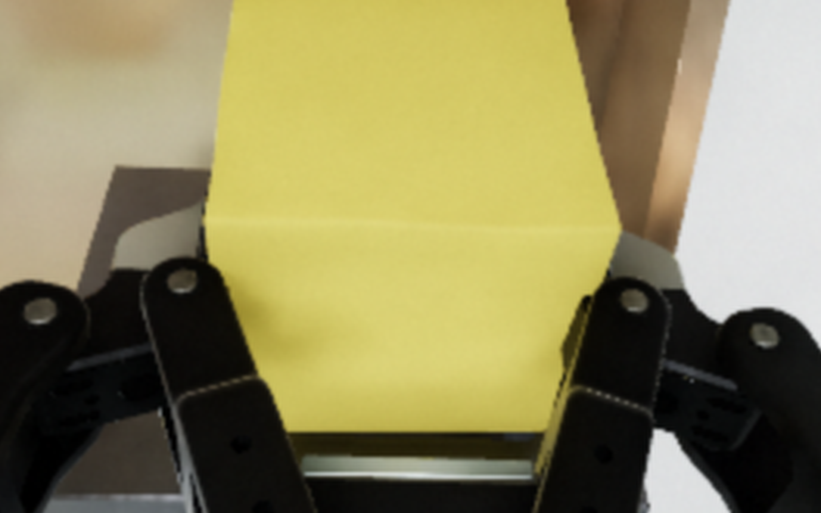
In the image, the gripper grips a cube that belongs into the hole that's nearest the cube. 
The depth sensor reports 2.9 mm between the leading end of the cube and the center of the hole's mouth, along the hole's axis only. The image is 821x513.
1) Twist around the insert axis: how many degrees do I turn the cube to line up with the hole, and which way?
2°, clockwise
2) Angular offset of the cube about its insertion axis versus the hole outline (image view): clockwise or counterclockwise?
counterclockwise
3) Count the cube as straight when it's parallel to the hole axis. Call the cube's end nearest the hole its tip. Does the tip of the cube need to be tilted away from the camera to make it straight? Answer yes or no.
no
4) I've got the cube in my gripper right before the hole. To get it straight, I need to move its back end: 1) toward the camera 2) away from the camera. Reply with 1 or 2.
2
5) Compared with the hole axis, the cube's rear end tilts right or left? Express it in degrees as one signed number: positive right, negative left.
1
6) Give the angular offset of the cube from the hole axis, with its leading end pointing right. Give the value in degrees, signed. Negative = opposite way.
-1
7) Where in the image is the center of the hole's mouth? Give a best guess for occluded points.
(373, 309)
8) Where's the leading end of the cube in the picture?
(386, 302)
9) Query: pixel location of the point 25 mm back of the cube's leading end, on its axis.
(394, 224)
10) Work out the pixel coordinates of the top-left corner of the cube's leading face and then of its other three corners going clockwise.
(252, 191), (511, 197), (545, 435), (229, 434)
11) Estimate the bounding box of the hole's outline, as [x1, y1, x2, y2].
[205, 203, 535, 440]
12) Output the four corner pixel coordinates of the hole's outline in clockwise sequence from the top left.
(242, 203), (505, 212), (535, 440), (205, 433)
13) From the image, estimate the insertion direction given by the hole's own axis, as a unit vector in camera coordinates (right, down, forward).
[-0.07, 0.73, 0.68]
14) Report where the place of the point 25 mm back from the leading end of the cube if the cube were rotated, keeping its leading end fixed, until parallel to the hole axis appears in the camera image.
(392, 215)
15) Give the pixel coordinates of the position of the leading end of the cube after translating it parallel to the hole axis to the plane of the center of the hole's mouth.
(385, 312)
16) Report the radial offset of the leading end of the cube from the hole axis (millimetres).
2.6
